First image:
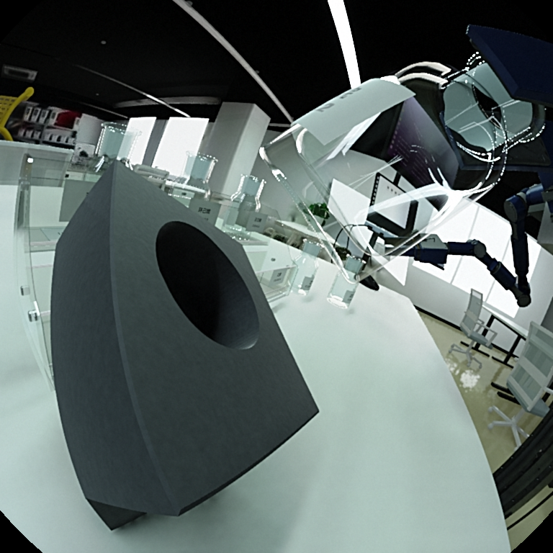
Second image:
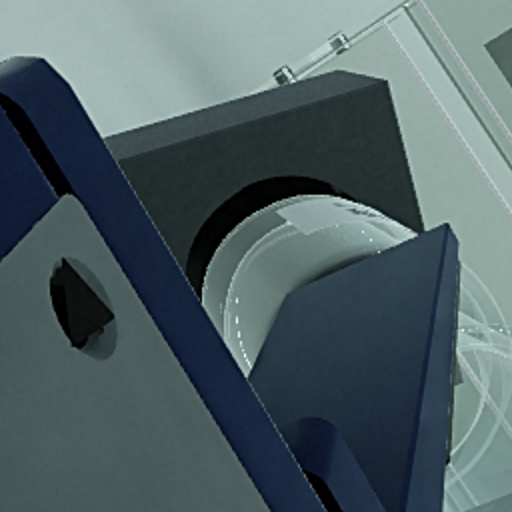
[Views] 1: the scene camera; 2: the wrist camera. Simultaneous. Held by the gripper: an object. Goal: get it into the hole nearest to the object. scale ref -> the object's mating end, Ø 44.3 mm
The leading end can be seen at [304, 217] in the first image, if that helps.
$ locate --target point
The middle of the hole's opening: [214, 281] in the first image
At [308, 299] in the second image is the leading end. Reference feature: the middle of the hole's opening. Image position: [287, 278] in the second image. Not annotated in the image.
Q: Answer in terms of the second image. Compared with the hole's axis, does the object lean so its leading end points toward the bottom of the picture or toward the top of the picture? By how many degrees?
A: Down, 0.1°

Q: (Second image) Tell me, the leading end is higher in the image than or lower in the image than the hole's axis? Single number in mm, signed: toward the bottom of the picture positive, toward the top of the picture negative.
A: -4

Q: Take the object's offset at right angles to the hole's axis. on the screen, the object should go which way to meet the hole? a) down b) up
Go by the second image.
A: a

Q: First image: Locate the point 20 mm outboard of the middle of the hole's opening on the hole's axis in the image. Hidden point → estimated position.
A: [265, 245]

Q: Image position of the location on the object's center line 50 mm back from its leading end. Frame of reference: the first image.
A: [442, 131]

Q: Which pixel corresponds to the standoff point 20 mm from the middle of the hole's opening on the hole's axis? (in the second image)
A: [308, 299]

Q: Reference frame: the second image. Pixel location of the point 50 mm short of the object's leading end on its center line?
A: [381, 372]

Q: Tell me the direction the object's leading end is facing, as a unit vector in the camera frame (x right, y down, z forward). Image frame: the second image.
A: [-0.32, -0.09, 0.94]

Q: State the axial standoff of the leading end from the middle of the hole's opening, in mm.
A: 34 mm

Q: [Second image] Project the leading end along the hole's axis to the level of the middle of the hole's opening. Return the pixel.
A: [272, 263]

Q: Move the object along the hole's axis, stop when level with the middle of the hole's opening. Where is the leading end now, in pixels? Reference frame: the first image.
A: [207, 284]
